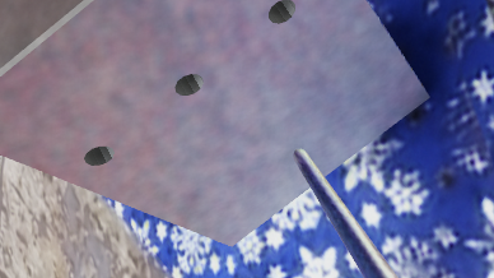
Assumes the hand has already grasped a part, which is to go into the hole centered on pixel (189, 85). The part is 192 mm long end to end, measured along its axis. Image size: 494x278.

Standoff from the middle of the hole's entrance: 22.3 mm

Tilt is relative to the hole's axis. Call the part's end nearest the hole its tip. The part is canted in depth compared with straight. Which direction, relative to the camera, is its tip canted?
Toward the camera
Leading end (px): (295, 149)
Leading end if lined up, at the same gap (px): (244, 179)
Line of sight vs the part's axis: 63 degrees
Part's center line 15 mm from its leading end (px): (341, 218)
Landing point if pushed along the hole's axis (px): (237, 57)
